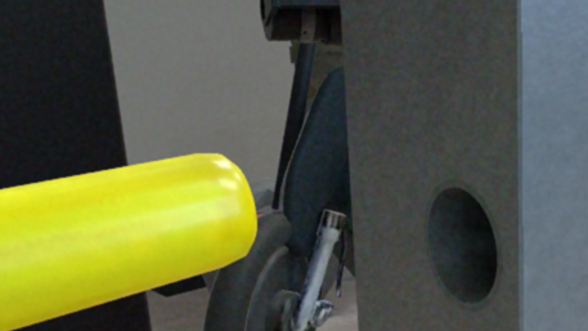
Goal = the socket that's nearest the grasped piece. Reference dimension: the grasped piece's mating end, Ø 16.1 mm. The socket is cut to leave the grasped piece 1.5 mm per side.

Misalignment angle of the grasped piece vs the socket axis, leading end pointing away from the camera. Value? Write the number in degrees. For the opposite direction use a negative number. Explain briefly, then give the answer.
Leading end at (244, 202)
20 mm back along its center line: (91, 238)
If it were straight, that would be at (89, 227)
The difference has a component of 0.9 px farther from the camera
At about 1.74 px/mm, that's 0.9 / 1.74 = 0.5 mm
Its back end leans asin(0.5 / 20) = 1° that way, so its leading end points closer to the camera
So: -1
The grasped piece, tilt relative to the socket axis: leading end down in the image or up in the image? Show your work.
Leading end at (244, 202)
20 mm back along its center line: (91, 238)
If it were straight, that would be at (89, 227)
The difference has a component of 11.6 px down in the image
At about 8.09 px/mm, that's 11.6 / 8.09 = 1.4 mm
Its back end leans asin(1.4 / 20) = 4° that way, so its leading end points up in the image
So: Up
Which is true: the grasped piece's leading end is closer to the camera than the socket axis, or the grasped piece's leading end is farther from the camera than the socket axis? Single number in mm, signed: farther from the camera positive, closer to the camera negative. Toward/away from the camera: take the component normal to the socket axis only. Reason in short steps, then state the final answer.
Leading end at (244, 202), socket at (460, 245)
Gap along the axis ≈ 34.6 mm
Pushed straight in, it lands at (451, 168)
Its miss has a component of 5.1 px closer to the camera
Scale that way ≈ 3.46 px/mm
Offset = 5.1 / 3.46 = 1.5 mm
So: -1.5
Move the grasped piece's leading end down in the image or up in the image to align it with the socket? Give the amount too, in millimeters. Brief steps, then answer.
Leading end at (244, 202), socket at (460, 245)
Gap along the axis ≈ 34.6 mm
Pushed straight in, it lands at (451, 168)
Its miss has a component of 77.5 px up in the image
Scale that way ≈ 6.21 px/mm
Offset = 77.5 / 6.21 = 12.5 mm
So: 12.5 mm down
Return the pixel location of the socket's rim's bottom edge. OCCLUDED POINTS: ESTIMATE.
(472, 303)
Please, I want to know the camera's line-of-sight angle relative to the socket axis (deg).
56
